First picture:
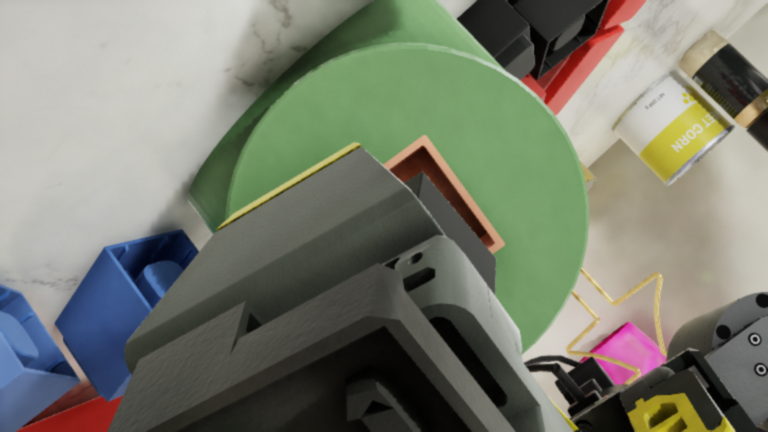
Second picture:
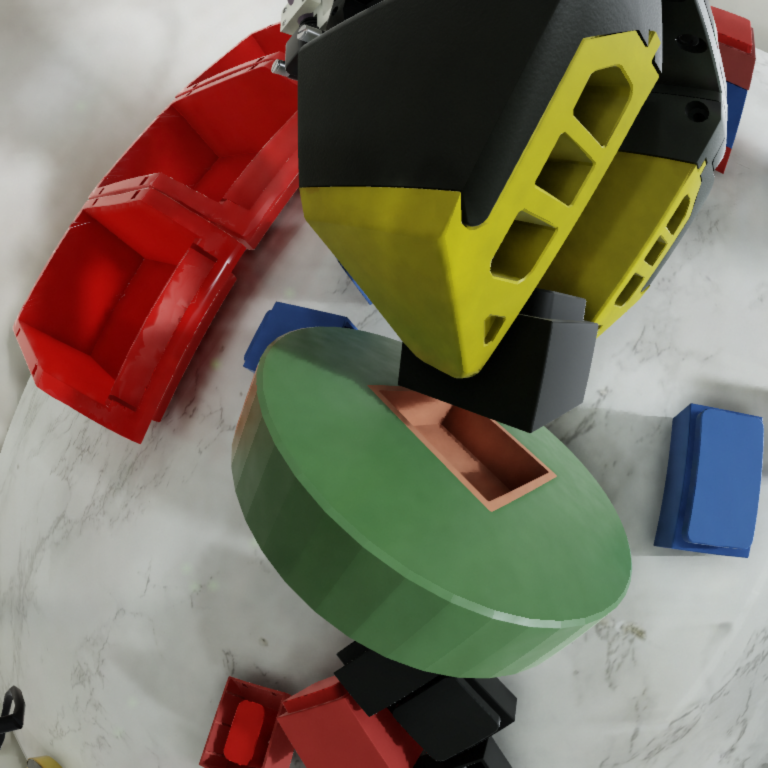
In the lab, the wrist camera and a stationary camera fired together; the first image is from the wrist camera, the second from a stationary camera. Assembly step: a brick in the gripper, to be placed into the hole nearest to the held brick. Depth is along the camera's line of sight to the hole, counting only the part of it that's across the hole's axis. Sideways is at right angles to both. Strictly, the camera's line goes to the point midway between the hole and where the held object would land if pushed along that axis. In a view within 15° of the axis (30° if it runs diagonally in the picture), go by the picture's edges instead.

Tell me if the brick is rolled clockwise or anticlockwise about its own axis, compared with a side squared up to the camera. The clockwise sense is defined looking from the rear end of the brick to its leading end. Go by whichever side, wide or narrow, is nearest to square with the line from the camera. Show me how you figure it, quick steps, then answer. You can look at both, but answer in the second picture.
Across its leading end, its midline runs from [441, 376] to [561, 416]
Square to the camera, that would run from [428, 382] to [565, 407]
So it's rolled about 27° clockwise
Answer: clockwise

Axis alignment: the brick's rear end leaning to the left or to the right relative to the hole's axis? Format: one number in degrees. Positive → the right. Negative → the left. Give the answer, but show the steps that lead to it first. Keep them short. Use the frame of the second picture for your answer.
Leading end at [496, 394]
10 mm back along its center line: [504, 350]
If it were straight, that would be at [521, 356]
The difference has a component of 17.5 px to the left
At about 4.63 px/mm, that's 17.5 / 4.63 = 3.8 mm
Its rear end leans asin(3.8 / 10) = 22° that way, so its leading end points to the right
Answer: -22

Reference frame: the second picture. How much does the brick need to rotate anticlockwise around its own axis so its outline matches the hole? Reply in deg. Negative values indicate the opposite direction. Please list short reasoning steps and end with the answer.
Across its leading end, its midline runs from [441, 376] to [561, 416]
Matched to the hole, that would run from [442, 376] to [561, 416]
So it's rolled about 1° anticlockwise
Answer: -1

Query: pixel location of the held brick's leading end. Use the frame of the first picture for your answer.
[410, 244]

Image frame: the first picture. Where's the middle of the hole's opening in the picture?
[409, 231]

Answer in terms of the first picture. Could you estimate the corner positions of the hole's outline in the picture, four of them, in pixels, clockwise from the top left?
[320, 219], [423, 144], [495, 243], [395, 313]

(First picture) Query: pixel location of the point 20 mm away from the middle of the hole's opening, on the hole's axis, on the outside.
[415, 253]

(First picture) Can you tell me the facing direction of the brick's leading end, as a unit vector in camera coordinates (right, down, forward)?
[0.14, -0.56, 0.82]

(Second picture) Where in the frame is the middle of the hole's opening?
[471, 435]

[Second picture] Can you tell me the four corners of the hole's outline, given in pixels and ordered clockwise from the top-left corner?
[378, 390], [460, 393], [549, 472], [488, 501]

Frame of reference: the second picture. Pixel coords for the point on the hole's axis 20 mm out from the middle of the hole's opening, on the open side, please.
[519, 362]

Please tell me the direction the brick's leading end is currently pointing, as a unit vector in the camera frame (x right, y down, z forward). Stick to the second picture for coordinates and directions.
[-0.10, 0.96, 0.27]

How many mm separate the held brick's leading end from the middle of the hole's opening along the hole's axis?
11.2 mm

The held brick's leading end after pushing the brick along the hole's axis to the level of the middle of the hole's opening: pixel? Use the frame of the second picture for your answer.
[470, 433]

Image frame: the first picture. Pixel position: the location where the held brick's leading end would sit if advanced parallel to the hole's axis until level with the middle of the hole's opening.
[407, 232]

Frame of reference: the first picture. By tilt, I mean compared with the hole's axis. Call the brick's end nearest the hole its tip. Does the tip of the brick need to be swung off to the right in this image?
No.

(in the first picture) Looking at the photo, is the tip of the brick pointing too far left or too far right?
It's pointing too far right.

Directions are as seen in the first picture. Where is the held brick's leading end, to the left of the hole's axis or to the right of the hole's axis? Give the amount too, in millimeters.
left, 0.4 mm

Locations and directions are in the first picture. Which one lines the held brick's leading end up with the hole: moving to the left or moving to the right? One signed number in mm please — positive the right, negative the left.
+0.4
